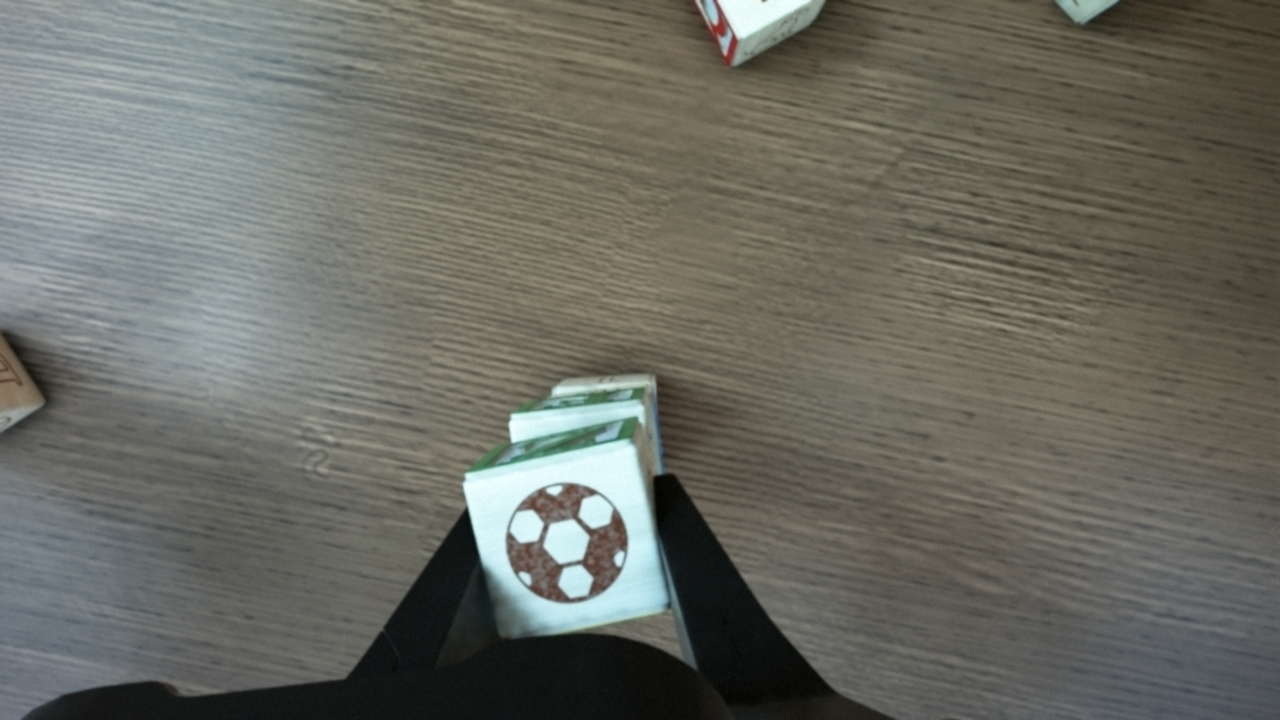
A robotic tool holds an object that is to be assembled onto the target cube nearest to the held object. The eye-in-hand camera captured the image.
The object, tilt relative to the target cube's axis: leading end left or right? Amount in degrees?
right, 1°
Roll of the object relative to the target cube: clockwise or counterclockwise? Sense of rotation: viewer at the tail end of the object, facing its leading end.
counterclockwise
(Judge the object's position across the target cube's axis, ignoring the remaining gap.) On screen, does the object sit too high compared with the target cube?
No
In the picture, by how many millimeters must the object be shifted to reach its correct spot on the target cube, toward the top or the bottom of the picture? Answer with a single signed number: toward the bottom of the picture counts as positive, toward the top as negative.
-2.8 mm
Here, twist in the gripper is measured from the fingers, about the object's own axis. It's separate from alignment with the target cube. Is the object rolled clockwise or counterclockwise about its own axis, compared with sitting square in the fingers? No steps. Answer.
counterclockwise
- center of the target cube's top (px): (584, 474)
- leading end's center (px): (584, 502)
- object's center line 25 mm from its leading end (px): (569, 535)
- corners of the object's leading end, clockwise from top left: (495, 445), (640, 414), (673, 558), (528, 589)
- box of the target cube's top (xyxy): [506, 397, 661, 550]
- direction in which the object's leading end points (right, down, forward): [0.04, -0.06, 1.00]
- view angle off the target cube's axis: 12°
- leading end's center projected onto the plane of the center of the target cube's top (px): (589, 487)
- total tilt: 1°
